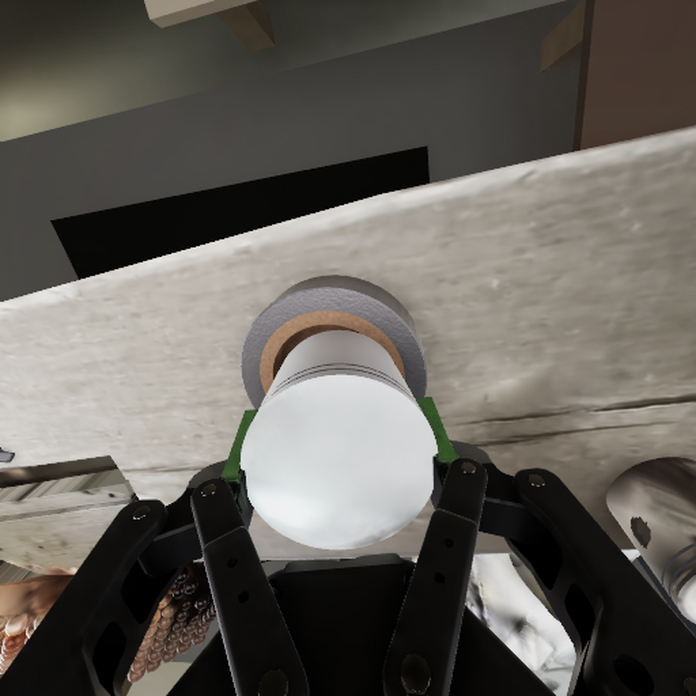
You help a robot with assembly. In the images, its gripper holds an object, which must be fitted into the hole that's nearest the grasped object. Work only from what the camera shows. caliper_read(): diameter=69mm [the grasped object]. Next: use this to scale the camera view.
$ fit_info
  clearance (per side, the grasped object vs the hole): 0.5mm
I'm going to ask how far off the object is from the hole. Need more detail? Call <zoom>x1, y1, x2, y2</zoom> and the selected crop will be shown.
<zoom>70, 200, 420, 550</zoom>
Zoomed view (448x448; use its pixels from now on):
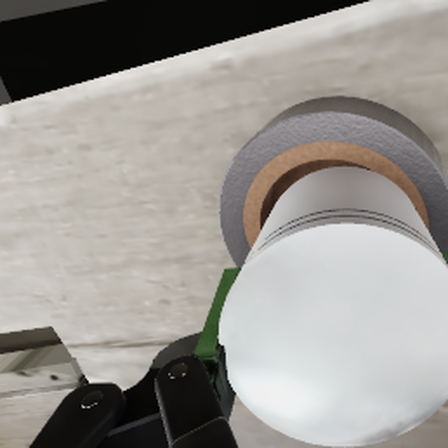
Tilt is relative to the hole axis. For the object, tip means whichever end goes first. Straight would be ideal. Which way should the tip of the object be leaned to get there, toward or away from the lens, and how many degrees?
Toward the lens, 12°
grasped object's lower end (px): x=344, y=243
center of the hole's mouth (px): x=334, y=230
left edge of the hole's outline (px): x=260, y=210
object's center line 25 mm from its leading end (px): x=344, y=267
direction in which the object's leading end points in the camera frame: [-0.03, -0.25, 0.97]
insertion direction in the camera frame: [0.11, -0.42, 0.90]
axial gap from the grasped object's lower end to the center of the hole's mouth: 9.9 mm
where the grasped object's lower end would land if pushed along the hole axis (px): x=347, y=232
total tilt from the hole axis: 13°
